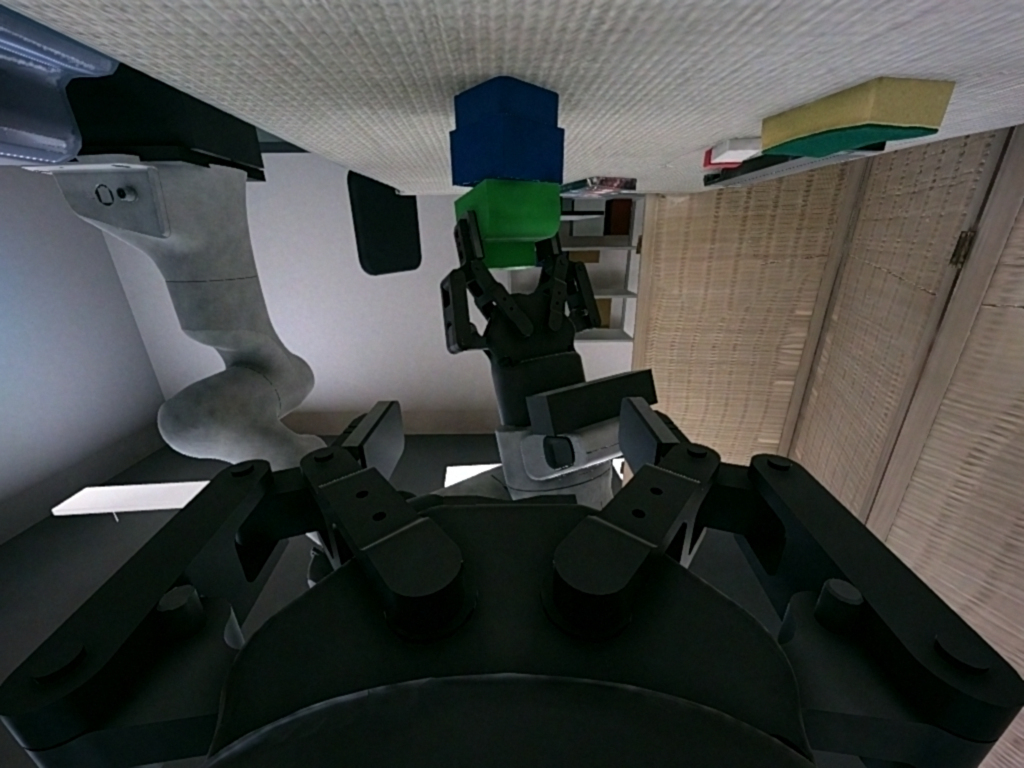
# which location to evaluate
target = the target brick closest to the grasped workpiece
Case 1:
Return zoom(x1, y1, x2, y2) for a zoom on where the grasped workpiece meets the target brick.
zoom(390, 100, 610, 320)
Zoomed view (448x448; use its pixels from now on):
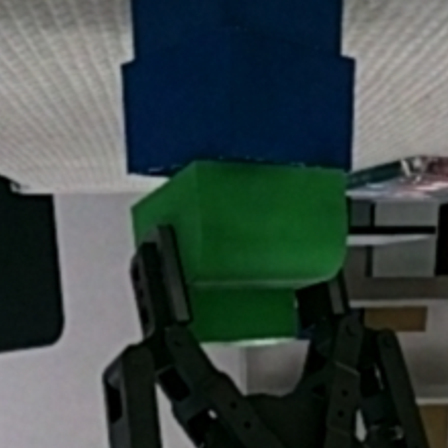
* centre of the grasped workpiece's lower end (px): (233, 189)
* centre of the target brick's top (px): (238, 172)
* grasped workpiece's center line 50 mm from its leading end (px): (245, 322)
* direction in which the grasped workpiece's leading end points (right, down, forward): [-0.09, -0.97, -0.23]
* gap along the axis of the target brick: 5.8 mm
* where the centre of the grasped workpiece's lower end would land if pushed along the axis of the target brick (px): (232, 172)

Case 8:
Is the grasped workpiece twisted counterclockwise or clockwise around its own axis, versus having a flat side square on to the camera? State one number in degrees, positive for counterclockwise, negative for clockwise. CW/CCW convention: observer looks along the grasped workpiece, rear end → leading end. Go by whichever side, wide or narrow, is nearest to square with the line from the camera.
-30

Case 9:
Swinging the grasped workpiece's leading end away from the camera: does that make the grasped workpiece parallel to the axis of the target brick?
no

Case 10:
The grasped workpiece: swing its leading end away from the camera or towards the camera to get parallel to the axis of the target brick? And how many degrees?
towards, 8 degrees

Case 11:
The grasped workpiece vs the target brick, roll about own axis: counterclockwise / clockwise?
counterclockwise

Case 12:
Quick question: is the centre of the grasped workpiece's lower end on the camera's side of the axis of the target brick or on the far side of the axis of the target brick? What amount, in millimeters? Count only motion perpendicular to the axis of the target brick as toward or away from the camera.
Can't tell exactly from this view: somewhere between 24.0 mm to the camera's side and 2.0 mm to the far side. A closer look or another angle would help.
